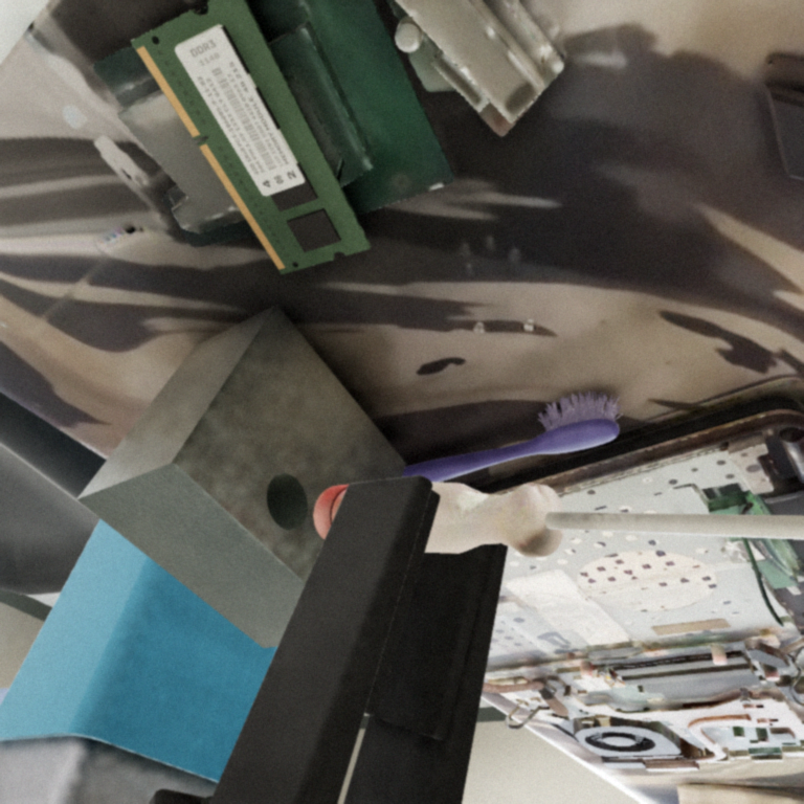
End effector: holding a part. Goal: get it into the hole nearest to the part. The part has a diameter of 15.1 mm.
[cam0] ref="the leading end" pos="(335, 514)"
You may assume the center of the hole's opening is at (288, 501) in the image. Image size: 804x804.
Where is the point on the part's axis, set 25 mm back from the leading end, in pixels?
(394, 516)
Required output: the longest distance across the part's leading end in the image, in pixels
58
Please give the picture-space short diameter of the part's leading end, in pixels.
48
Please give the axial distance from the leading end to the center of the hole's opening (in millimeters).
24.5
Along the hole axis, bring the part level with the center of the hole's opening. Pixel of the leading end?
(267, 532)
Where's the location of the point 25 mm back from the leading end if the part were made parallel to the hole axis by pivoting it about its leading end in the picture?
(415, 492)
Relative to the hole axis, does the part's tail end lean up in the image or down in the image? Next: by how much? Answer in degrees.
8 deg down
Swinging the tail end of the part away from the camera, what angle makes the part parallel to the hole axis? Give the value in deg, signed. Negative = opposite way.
20
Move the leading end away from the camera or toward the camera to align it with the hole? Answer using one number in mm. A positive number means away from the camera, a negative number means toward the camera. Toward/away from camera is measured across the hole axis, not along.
11.1
